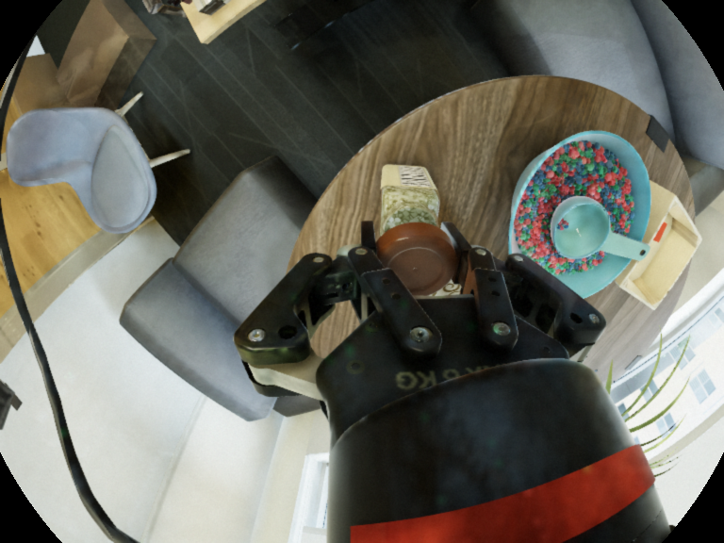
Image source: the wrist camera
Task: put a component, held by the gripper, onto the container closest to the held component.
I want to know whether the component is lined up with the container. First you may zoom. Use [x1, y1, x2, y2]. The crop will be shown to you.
[330, 160, 470, 300]
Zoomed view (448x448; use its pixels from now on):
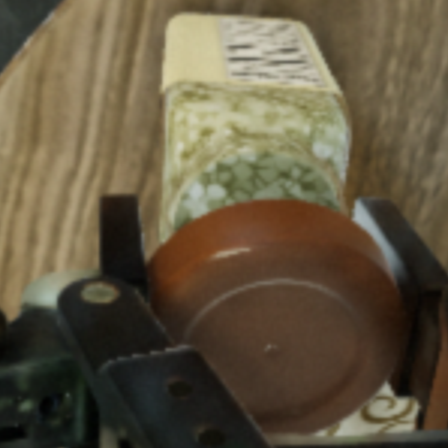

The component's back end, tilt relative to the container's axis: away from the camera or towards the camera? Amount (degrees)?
Away, 8°

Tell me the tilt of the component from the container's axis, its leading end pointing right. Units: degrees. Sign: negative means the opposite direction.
-3

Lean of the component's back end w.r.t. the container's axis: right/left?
Right

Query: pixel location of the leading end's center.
[263, 308]

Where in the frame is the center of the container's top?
[258, 234]

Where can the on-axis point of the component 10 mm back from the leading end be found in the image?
[271, 348]

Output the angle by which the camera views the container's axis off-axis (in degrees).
27°

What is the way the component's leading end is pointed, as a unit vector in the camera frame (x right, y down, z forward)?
[0.01, -0.67, 0.74]

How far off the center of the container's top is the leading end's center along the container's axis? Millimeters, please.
29.1 mm

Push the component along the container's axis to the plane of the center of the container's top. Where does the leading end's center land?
[253, 231]

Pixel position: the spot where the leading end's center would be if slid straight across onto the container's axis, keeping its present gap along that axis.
[269, 312]
